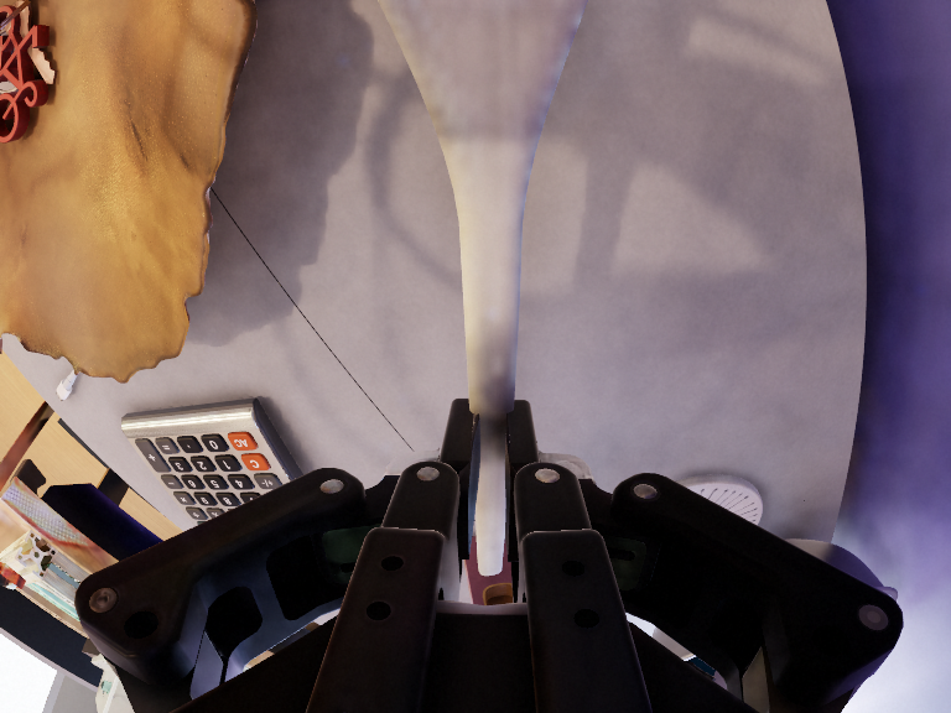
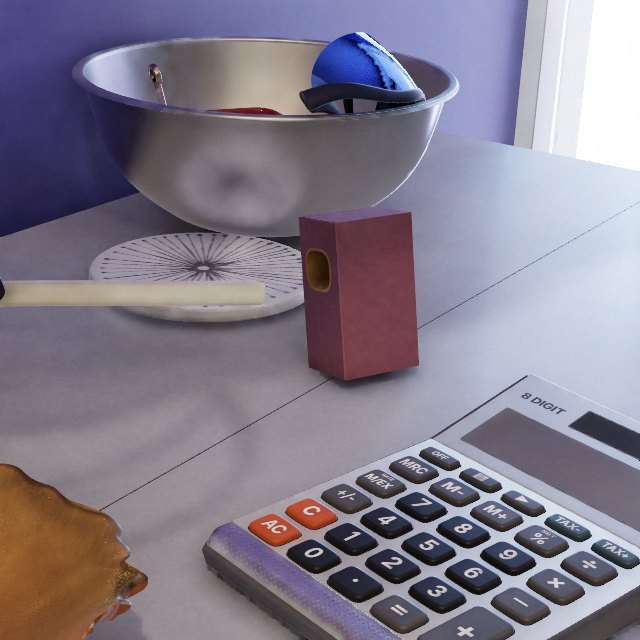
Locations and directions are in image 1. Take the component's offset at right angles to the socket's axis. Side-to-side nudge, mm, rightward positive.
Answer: 5.6 mm
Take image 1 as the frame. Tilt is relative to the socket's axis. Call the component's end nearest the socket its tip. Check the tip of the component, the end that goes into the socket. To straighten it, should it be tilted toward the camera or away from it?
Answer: Toward the camera
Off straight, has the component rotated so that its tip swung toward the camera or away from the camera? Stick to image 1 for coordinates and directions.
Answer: Away from the camera
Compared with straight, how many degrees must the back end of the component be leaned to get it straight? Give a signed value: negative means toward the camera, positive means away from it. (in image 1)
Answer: +7°
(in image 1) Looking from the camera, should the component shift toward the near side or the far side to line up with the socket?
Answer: Near side
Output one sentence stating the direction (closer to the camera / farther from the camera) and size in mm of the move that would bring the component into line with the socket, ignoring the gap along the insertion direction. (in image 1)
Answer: Move it 3.0 mm closer to the camera.
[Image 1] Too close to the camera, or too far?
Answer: Too far.
